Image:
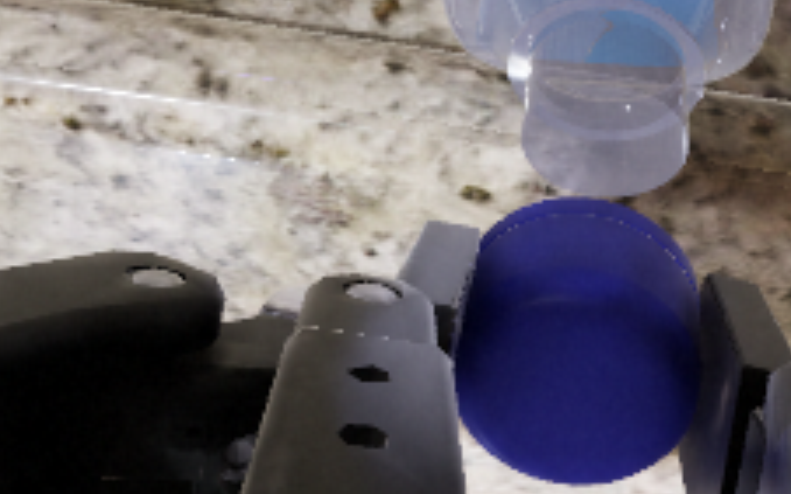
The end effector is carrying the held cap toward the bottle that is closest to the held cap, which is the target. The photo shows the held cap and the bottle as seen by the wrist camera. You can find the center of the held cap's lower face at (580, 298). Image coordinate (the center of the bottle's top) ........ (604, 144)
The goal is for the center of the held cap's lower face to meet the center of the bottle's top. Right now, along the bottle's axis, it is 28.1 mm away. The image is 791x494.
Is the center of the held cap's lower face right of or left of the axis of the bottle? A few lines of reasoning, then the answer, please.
Leading end at (580, 298), bottle at (604, 144)
Gap along the axis ≈ 28.1 mm
Pushed straight on, it lands at (587, 132)
Its miss has a component of 16.8 px left
Scale that way ≈ 6.68 px/mm
Offset = 16.8 / 6.68 = 2.5 mm
So: Left
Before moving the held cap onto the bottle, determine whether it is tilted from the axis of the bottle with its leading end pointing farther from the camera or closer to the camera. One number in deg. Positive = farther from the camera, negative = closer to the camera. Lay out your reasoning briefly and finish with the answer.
If it were straight, the held cap would be seen about 57° from end-on
It's seen about 36° from end-on
Its tail end leans 57 - 36 = 21° closer to the camera, so its leading end points farther from the camera
So: 21
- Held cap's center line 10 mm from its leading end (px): (574, 348)
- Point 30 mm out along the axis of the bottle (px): (598, 322)
